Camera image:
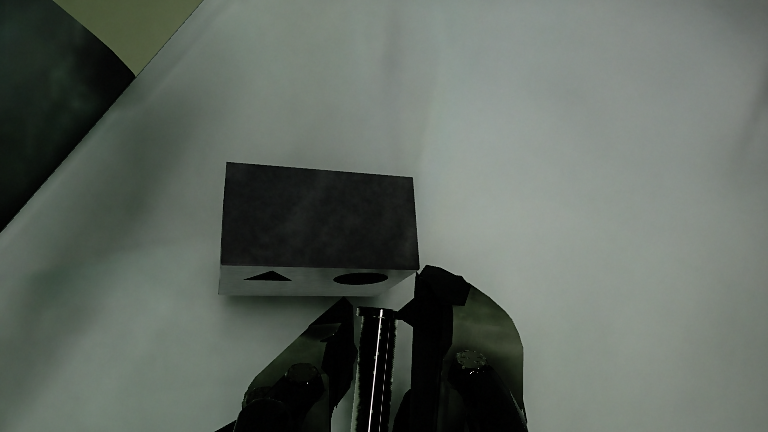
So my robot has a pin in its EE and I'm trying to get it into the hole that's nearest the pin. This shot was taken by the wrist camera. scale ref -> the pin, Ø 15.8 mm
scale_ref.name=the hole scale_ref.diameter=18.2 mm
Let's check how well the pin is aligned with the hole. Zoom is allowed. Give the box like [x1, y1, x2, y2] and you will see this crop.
[200, 192, 440, 432]
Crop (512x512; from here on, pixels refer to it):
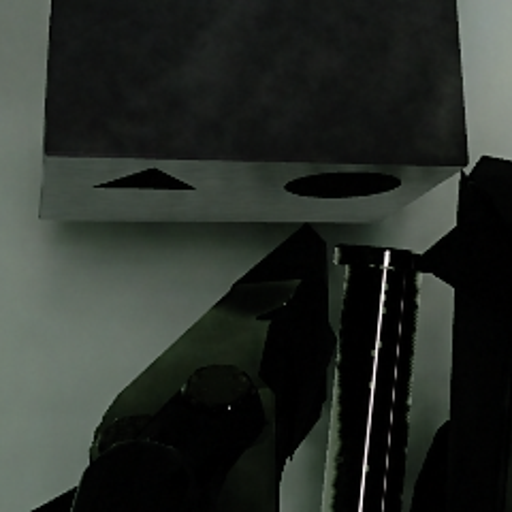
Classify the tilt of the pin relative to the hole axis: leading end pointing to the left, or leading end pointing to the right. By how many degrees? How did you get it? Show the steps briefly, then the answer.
Leading end at (386, 249)
30 mm back along its center line: (366, 451)
If it were straight, that would be at (396, 453)
The difference has a component of 28.9 px to the left
At about 6.74 px/mm, that's 28.9 / 6.74 = 4.3 mm
Its tail end leans asin(4.3 / 30) = 8° that way, so its leading end points to the right
So: right, 8°
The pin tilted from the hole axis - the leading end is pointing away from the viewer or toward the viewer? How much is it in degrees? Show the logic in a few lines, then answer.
If it were straight, the pin would be seen about 81° from end-on
It's seen about 88° from end-on
Its tail end leans 88 - 81 = 7° away from the viewer, so its leading end points toward the viewer
So: toward, 7°
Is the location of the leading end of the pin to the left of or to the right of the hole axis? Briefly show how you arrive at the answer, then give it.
Leading end at (386, 249), hole at (343, 185)
Gap along the axis ≈ 9.9 mm
Pushed straight in, it lands at (383, 186)
Its miss has a component of 40.0 px to the right
Scale that way ≈ 6.35 px/mm
Offset = 40.0 / 6.35 = 6.3 mm
So: right
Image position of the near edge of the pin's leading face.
(386, 247)
